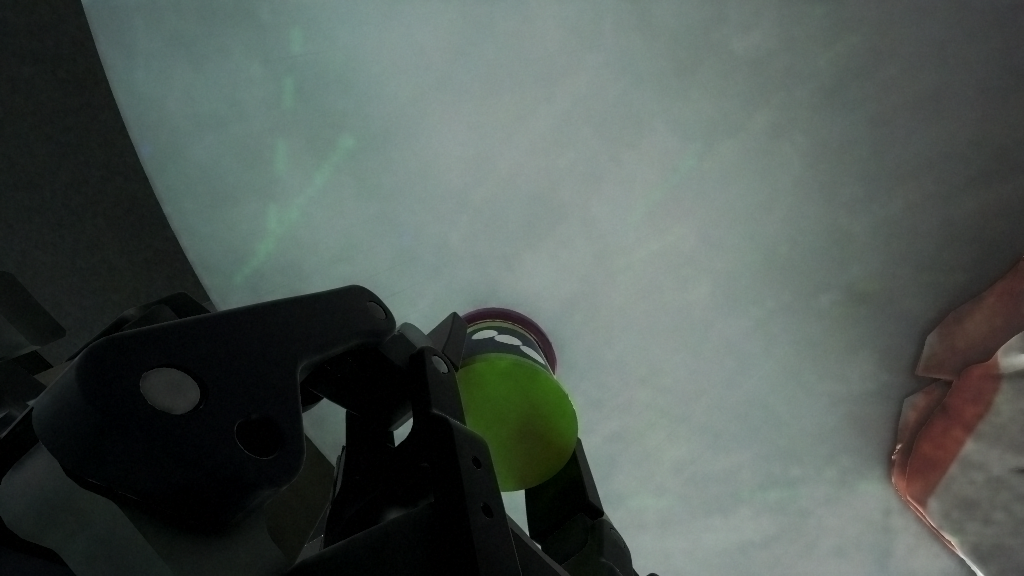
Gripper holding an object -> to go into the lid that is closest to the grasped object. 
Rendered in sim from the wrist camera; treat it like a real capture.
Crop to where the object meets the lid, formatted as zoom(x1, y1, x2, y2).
zoom(400, 240, 630, 470)
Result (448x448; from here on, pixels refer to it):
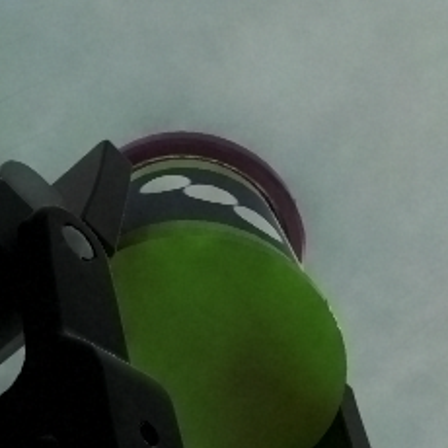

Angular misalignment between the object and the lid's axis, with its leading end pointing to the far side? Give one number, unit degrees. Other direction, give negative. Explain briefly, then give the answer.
Leading end at (188, 237)
30 mm back along its center line: (186, 312)
If it were straight, that would be at (176, 312)
The difference has a component of 1.5 px to the near side
At about 5.13 px/mm, that's 1.5 / 5.13 = 0.3 mm
Its tail end leans asin(0.3 / 30) = 1° that way, so its leading end points to the far side
Final answer: +1

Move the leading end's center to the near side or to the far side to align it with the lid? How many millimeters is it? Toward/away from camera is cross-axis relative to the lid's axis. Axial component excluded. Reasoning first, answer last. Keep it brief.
Leading end at (188, 237), lid at (188, 247)
Gap along the axis ≈ 4.9 mm
Pushed straight in, it lands at (189, 227)
Its miss has a component of 19.4 px to the near side
Scale that way ≈ 4.27 px/mm
Offset = 19.4 / 4.27 = 4.5 mm
Final answer: Far side, 4.5 mm

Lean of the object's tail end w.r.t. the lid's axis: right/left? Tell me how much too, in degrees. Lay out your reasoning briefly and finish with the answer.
Leading end at (188, 237)
30 mm back along its center line: (186, 312)
If it were straight, that would be at (176, 312)
The difference has a component of 9.7 px right
At about 5.76 px/mm, that's 9.7 / 5.76 = 1.7 mm
Its tail end leans asin(1.7 / 30) = 3° that way, so its leading end points left
Final answer: Right, 3 degrees

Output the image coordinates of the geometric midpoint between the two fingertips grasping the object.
(189, 296)

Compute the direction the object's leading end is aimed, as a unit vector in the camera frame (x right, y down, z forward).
[-0.02, -0.27, 0.96]
